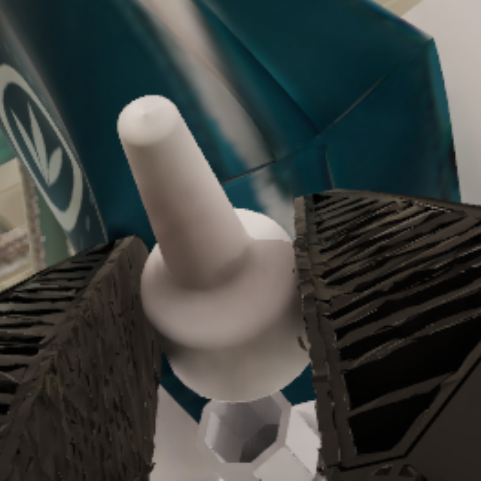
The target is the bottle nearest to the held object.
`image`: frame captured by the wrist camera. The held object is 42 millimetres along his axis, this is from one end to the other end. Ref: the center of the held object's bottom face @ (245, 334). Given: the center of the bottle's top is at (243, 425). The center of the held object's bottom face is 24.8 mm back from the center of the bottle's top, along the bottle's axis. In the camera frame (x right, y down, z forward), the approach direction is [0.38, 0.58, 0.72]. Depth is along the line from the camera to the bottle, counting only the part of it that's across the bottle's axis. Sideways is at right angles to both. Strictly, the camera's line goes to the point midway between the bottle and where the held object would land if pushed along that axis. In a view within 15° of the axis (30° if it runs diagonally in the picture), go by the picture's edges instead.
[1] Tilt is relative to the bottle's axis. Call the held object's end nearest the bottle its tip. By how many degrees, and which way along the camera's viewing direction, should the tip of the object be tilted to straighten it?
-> 6.3° toward the camera

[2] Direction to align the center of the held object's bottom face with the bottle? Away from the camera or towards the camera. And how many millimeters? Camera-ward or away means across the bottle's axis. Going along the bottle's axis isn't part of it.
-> away, 8 mm

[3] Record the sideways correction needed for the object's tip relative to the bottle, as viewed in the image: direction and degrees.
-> Right, 7.9°

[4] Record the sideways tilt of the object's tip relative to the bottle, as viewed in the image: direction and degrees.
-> Left, 7.9°

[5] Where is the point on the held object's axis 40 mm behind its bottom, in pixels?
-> (151, 128)

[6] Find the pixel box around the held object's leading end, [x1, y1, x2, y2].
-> [168, 267, 323, 406]

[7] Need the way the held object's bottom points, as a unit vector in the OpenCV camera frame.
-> [0.21, 0.61, 0.76]

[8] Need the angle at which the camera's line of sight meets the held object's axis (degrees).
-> 33.4°

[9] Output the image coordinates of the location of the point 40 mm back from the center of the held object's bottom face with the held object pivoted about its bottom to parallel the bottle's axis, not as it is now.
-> (85, 140)

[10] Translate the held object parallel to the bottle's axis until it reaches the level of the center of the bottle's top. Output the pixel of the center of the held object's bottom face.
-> (317, 422)
